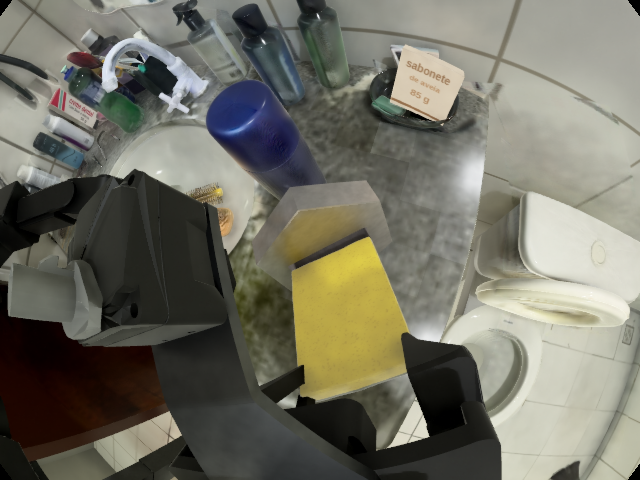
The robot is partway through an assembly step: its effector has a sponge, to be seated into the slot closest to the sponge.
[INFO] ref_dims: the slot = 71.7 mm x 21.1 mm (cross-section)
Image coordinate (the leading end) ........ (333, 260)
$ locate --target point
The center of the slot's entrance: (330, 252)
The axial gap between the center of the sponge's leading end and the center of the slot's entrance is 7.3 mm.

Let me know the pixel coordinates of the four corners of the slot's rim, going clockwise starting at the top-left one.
(287, 266), (365, 226), (371, 239), (298, 276)
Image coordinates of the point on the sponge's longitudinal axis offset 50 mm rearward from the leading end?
(344, 309)
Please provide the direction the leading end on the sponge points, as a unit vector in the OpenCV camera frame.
[-0.12, -0.61, 0.79]
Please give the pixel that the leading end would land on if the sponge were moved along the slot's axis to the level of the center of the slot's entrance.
(330, 253)
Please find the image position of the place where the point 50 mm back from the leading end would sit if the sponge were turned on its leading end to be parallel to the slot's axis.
(356, 314)
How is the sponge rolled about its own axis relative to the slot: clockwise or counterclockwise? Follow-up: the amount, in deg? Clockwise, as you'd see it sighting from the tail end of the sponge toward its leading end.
counterclockwise, 1°
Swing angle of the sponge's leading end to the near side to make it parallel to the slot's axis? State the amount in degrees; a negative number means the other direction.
16
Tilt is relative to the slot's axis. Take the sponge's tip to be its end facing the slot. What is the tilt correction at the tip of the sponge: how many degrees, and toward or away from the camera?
16° toward the camera
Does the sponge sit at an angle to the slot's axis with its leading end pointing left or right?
right
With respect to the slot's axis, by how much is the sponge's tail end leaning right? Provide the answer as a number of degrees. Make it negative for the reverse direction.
-6
